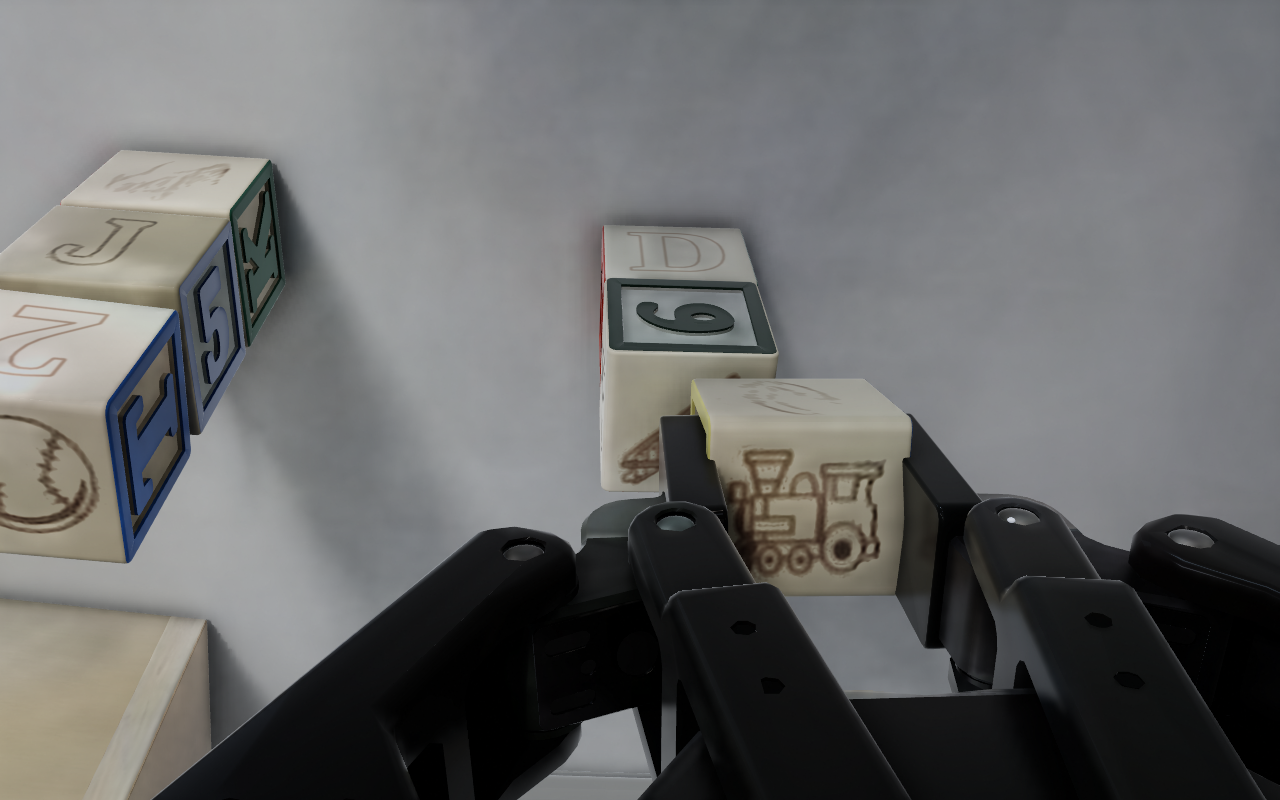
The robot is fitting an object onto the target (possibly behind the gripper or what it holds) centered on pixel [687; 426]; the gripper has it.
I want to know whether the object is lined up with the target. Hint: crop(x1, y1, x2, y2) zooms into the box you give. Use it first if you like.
crop(420, 130, 1070, 780)
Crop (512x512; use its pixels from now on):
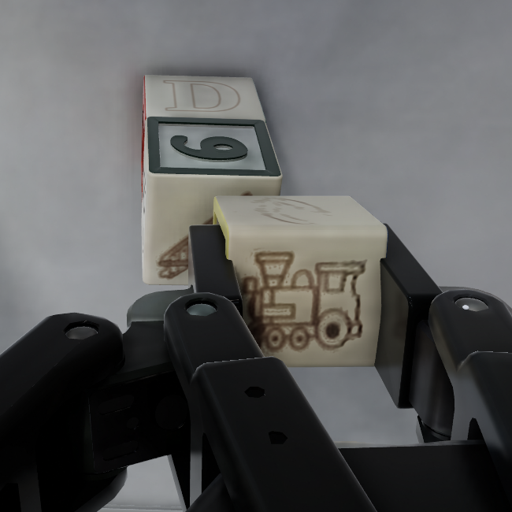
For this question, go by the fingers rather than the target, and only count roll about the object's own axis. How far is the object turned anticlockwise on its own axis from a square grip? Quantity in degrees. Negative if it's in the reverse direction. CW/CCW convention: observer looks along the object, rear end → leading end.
-1
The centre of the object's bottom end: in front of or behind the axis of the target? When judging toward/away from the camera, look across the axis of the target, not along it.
behind
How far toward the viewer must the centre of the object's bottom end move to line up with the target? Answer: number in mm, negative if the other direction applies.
4.9
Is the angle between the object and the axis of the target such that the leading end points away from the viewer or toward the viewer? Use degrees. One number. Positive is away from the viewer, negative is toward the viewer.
18
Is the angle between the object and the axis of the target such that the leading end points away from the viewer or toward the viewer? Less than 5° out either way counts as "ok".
away
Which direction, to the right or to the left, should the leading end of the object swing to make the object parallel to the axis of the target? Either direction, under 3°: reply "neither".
right
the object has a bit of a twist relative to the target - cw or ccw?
ccw
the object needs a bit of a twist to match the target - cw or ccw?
cw
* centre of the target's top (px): (210, 233)
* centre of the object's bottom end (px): (279, 256)
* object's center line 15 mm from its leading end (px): (291, 277)
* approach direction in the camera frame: [-0.04, -0.53, 0.84]
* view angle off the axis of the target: 34°
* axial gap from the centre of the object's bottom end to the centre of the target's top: 7.0 mm
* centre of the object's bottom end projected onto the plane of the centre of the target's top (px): (274, 238)
